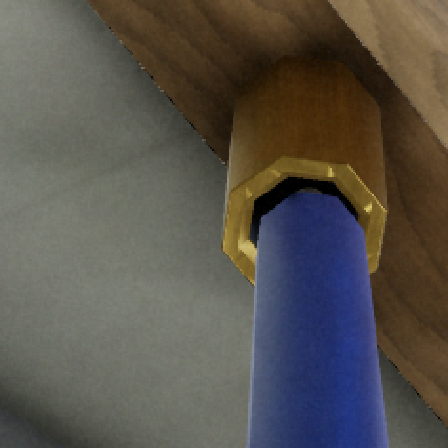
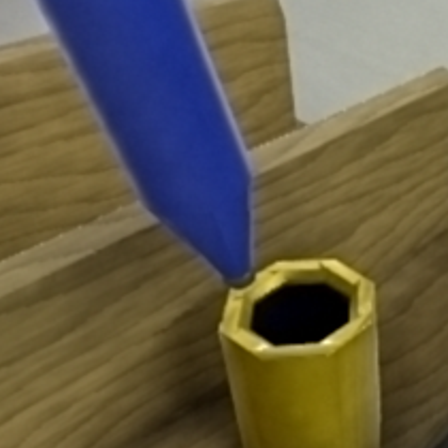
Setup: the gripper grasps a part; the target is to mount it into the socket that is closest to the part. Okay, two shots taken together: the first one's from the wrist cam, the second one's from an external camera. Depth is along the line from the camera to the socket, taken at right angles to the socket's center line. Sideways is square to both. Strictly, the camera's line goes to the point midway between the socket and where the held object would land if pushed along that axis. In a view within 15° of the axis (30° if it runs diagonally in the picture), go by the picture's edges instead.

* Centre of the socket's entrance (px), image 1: (304, 230)
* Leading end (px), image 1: (308, 199)
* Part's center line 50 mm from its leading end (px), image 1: (314, 378)
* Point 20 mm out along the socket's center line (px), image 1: (304, 326)
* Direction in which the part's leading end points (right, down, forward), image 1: [0.01, -0.16, 0.99]
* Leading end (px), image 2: (244, 285)
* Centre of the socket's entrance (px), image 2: (300, 305)
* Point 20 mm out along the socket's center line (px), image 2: (285, 172)
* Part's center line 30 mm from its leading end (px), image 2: (141, 58)
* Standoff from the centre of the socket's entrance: 4.1 mm
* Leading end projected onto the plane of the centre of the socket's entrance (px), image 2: (248, 310)
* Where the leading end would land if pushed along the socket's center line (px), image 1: (308, 182)
